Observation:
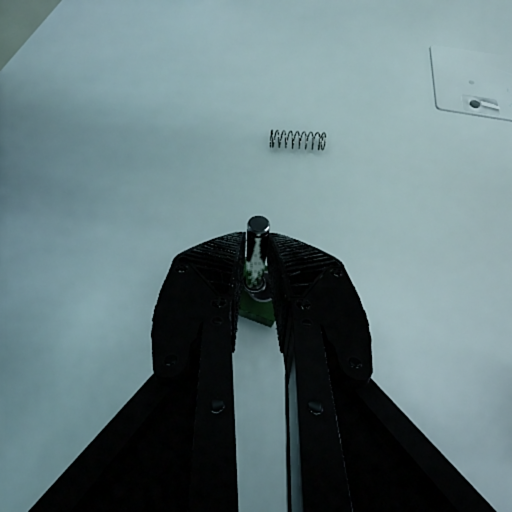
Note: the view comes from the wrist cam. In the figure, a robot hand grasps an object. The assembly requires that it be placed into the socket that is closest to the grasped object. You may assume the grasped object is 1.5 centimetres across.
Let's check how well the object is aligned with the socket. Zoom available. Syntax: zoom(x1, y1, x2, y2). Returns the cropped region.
zoom(210, 230, 320, 340)
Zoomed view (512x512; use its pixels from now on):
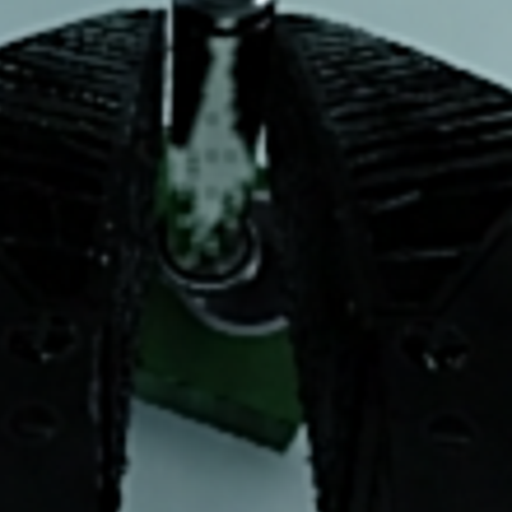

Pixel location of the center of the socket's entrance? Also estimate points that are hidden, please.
(247, 260)

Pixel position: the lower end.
(205, 250)

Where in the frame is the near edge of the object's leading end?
(197, 299)

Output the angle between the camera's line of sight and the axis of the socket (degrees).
16.7 deg

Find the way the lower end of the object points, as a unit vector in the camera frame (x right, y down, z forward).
[-0.04, 0.57, 0.82]

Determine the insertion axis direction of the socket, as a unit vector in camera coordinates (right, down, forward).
[-0.03, 0.39, 0.92]

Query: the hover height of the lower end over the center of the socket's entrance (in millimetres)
4 mm

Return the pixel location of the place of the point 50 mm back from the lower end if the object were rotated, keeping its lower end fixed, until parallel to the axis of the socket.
(219, 105)

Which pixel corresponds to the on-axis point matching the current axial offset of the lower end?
(248, 253)

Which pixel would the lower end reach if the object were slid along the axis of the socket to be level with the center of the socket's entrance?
(205, 257)

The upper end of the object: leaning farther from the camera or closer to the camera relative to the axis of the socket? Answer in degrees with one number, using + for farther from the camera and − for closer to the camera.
+12.2
